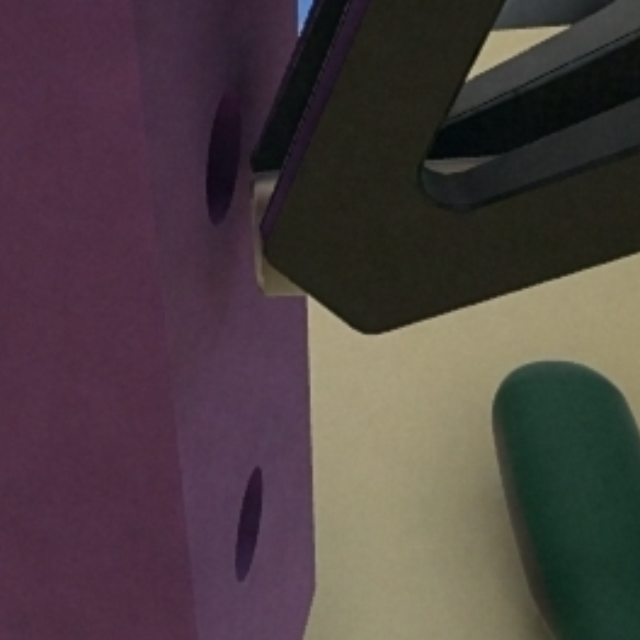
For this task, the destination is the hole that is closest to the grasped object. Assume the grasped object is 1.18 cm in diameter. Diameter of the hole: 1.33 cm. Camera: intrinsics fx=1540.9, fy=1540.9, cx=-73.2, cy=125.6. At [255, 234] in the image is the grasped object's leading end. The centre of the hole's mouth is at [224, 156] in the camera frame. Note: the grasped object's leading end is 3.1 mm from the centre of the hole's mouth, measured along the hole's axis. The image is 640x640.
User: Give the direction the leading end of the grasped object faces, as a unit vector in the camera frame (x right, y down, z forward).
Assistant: [-0.97, 0.08, 0.24]
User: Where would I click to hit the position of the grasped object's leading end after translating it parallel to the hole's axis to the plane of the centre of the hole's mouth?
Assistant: [223, 230]
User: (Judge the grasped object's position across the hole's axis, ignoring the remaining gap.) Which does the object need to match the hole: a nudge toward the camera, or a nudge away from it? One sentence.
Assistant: It needs a nudge toward the camera.
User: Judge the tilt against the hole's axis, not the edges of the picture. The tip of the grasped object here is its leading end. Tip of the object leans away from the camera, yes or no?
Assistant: No
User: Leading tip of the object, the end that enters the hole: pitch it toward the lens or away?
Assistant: Away
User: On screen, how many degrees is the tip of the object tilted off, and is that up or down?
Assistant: 11°, down
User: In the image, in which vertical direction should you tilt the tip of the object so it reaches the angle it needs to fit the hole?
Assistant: Up
